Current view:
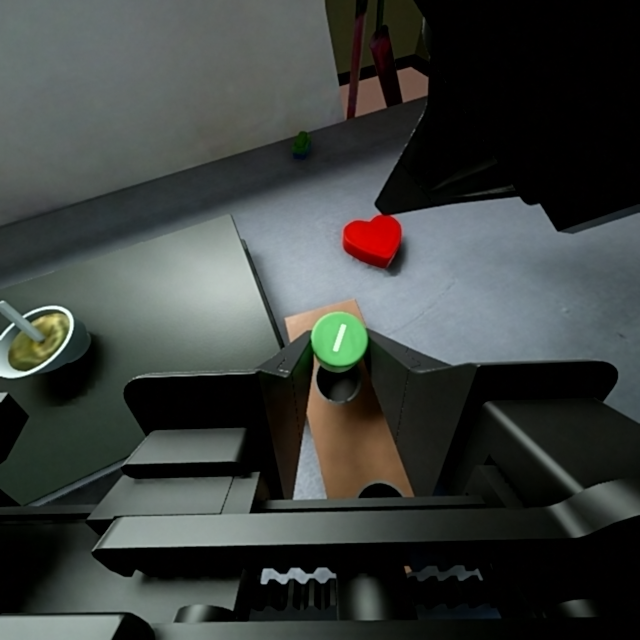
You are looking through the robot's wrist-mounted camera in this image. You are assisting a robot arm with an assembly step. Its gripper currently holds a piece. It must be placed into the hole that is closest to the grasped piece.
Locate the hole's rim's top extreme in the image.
[337, 355]

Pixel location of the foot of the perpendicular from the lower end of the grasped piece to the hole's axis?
[339, 376]

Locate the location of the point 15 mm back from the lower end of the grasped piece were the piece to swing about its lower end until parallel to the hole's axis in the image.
[338, 343]

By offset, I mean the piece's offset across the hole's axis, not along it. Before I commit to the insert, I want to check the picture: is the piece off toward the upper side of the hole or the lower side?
It's off toward the upper side in the picture.

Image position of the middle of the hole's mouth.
[338, 378]

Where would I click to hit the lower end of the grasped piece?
[336, 349]

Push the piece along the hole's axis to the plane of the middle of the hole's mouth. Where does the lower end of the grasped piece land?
[336, 352]
